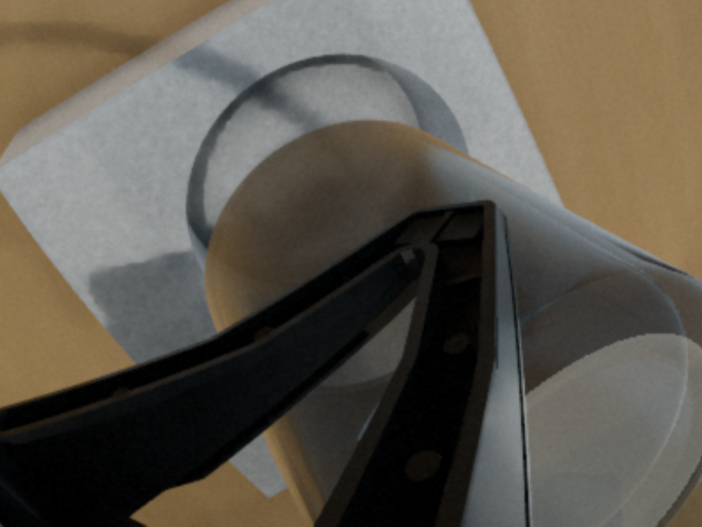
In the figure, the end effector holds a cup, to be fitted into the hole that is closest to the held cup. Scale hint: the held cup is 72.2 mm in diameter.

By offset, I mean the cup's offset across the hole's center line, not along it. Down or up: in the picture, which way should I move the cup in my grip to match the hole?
up

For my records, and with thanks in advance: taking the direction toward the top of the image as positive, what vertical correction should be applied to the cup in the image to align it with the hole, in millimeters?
+10.9 mm
